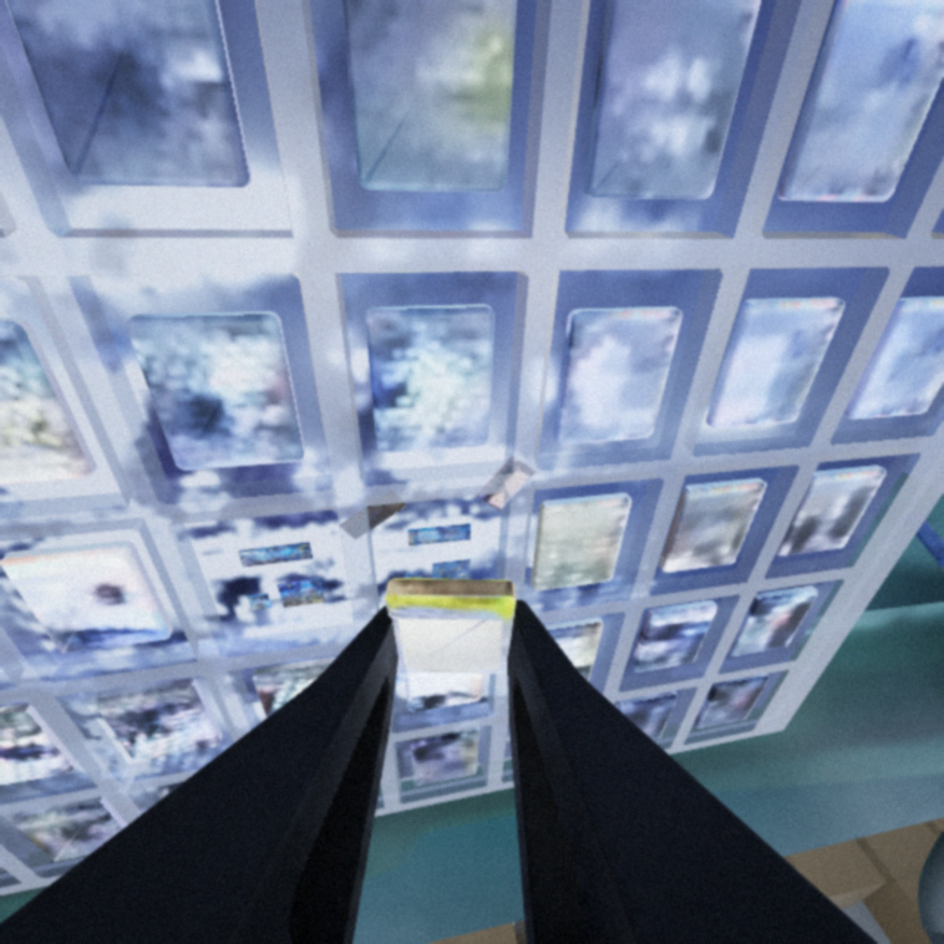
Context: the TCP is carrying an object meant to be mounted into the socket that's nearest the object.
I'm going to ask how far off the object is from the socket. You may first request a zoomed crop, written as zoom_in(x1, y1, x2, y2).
zoom_in(250, 340, 640, 730)
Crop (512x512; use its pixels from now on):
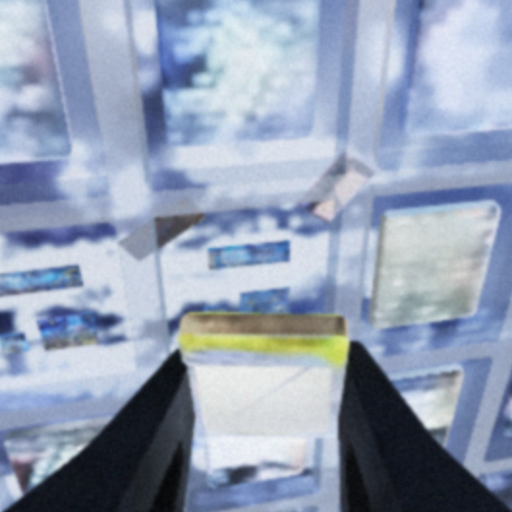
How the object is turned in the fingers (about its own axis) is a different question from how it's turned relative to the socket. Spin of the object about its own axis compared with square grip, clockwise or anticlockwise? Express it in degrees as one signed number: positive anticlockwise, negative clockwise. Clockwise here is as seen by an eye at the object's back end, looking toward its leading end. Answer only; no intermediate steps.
3
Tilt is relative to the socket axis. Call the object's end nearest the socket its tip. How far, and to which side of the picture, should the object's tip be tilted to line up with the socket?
13° to the left
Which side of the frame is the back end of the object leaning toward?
Left
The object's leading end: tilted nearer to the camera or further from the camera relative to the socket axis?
nearer
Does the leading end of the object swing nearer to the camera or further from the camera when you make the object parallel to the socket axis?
further
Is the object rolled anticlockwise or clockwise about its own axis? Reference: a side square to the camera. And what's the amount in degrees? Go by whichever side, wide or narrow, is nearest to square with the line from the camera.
4 deg anticlockwise
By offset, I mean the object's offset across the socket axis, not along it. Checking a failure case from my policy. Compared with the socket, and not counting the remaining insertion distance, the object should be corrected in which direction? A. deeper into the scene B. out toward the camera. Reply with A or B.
A
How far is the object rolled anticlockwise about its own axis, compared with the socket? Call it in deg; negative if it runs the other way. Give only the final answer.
3
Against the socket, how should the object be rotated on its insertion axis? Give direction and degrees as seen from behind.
Clockwise 3°
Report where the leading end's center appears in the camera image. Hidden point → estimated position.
(267, 365)
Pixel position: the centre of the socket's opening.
(250, 300)
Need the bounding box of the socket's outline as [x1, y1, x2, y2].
[149, 198, 343, 387]
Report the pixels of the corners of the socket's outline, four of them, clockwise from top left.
(149, 217), (343, 198), (330, 364), (169, 387)
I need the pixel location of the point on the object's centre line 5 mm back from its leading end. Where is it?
(266, 392)
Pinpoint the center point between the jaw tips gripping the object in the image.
(268, 370)
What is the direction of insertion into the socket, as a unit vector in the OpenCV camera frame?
[-0.20, -0.53, 0.83]
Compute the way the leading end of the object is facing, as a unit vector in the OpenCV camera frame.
[0.02, -0.67, 0.74]
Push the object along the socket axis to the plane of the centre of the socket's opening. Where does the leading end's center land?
(250, 282)
